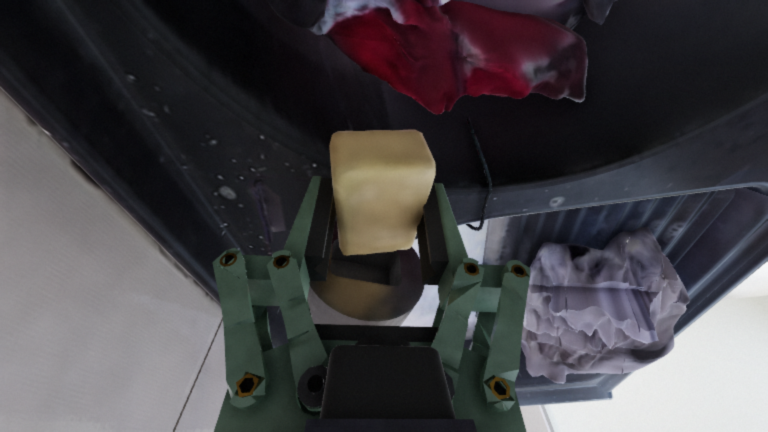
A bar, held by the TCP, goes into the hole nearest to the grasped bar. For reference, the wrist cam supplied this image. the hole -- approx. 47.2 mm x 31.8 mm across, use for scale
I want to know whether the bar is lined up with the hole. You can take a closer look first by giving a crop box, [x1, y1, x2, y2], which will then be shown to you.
[250, 70, 500, 320]
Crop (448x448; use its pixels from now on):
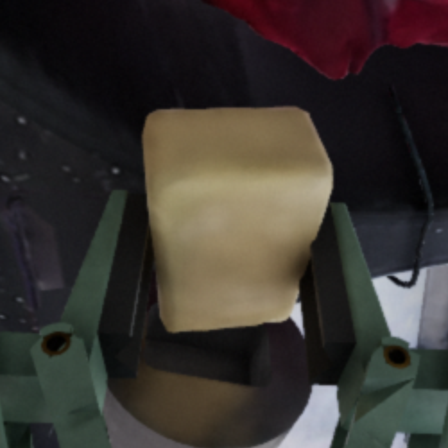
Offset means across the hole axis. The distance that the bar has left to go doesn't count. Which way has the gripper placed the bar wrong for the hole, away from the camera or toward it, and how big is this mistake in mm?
Away from the camera, 9.1 mm.
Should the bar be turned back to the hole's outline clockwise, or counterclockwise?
clockwise
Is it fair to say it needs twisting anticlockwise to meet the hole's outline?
No
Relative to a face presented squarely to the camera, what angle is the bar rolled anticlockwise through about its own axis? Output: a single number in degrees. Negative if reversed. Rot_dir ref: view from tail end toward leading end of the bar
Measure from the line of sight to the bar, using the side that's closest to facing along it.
+14
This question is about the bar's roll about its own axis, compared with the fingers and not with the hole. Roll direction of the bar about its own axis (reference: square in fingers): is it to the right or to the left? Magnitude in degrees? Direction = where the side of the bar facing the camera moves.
Right, 10°
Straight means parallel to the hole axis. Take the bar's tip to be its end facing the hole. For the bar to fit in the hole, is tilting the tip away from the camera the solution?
No
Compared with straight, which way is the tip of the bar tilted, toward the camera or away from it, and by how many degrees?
Away from the camera, 14°
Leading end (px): [222, 297]
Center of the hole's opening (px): [209, 343]
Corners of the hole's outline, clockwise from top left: [151, 299], [267, 322], [273, 390], [140, 367]
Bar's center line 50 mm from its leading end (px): [233, 199]
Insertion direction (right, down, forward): [-0.30, 0.72, 0.62]
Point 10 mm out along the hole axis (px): [217, 325]
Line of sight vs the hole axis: 42°
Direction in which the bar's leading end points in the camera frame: [-0.09, 0.61, 0.79]
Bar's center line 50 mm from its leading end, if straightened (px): [269, 184]
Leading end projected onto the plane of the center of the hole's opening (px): [211, 324]
